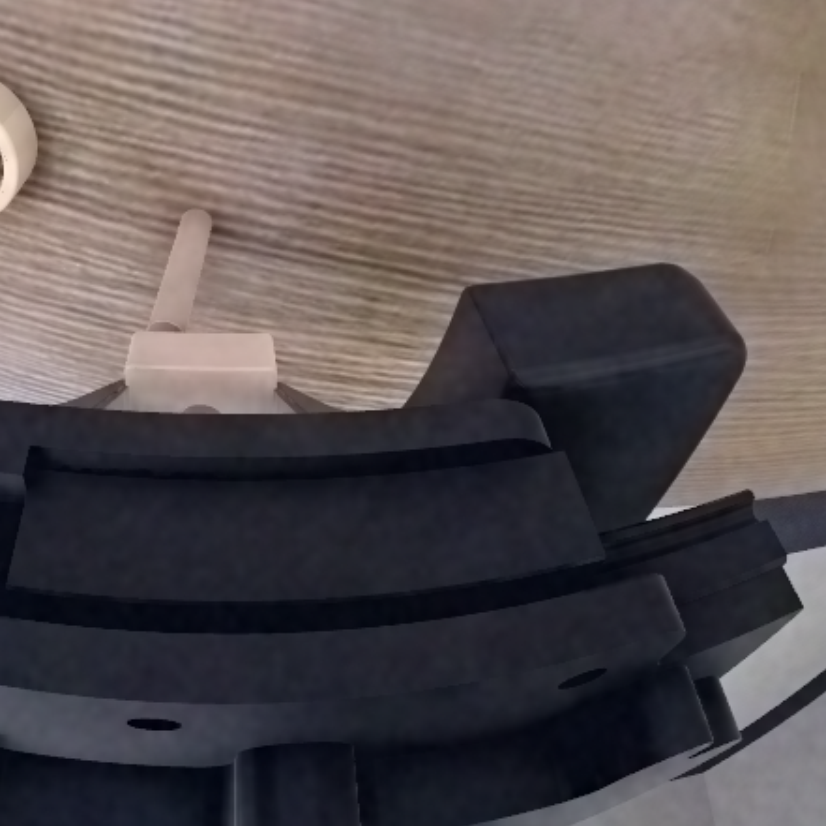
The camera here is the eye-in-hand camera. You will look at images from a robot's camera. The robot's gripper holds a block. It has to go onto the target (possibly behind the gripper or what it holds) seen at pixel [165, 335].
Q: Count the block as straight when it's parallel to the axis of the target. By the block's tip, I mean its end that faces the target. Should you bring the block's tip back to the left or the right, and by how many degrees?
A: The right, 4°

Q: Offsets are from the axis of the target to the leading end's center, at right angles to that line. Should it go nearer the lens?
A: Yes

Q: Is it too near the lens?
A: No

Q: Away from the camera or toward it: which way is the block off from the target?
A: away

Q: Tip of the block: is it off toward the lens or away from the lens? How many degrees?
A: Away from the lens, 14°

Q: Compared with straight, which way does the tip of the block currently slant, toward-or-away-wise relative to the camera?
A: Away from the camera

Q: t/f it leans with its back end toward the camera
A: true

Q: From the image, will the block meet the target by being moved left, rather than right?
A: Yes

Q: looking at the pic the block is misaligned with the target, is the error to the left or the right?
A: to the right

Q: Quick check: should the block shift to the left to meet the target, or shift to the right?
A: It should shift to the left.
